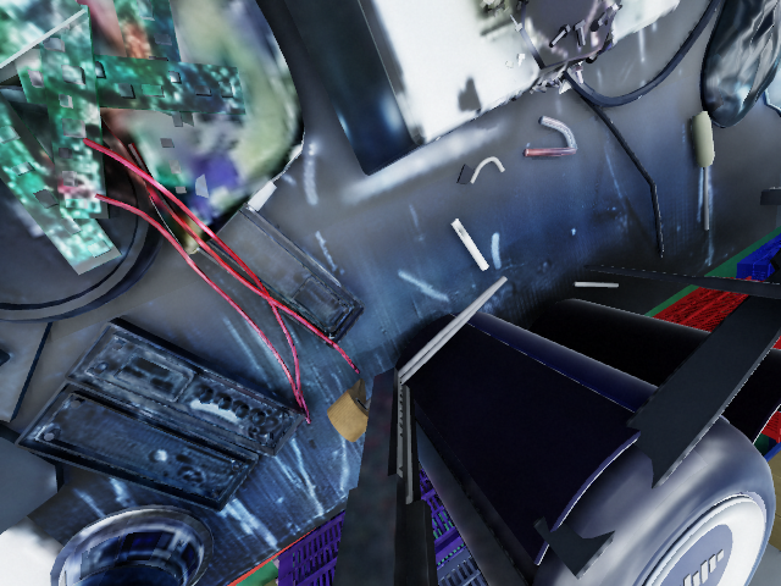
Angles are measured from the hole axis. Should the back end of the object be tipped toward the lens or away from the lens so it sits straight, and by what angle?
Away from the lens, 4°

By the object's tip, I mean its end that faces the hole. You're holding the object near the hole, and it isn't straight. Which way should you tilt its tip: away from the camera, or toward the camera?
toward

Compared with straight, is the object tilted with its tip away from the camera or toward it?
It's tilted with its tip away from the camera.

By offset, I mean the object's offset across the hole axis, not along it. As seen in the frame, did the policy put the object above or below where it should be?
Below

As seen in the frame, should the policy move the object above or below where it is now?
Above

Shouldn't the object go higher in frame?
Yes
